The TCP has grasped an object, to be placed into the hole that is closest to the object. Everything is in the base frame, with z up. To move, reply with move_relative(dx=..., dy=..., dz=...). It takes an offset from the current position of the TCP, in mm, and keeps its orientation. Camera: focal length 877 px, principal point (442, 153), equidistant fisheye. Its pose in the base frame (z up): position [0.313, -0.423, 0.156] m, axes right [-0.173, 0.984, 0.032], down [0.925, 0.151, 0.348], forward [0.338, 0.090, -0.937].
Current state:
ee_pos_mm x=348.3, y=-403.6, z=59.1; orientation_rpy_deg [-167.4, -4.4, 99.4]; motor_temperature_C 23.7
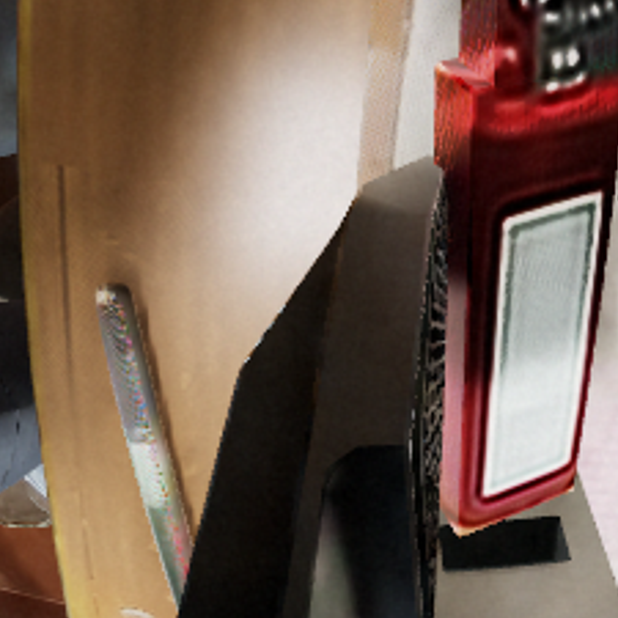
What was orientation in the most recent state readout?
[-167.4, -4.4, 99.4]
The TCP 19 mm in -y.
move_relative(dx=0.0, dy=-19.0, dz=0.0)
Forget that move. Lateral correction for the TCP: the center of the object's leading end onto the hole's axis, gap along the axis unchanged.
move_relative(dx=-0.1, dy=0.6, dz=-0.5)
